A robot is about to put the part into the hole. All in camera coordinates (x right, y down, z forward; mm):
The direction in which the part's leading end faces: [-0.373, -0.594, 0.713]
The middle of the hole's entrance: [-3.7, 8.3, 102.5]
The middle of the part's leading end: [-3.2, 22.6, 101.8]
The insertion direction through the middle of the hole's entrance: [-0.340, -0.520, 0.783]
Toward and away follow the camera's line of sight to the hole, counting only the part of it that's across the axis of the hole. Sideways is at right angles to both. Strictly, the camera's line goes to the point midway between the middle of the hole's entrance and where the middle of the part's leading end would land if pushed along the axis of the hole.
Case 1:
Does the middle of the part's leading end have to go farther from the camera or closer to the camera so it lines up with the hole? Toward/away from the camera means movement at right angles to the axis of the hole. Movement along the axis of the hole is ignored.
closer
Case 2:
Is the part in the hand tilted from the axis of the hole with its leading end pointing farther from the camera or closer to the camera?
closer
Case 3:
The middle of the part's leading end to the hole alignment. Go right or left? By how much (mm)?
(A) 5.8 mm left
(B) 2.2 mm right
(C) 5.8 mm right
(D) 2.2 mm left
C
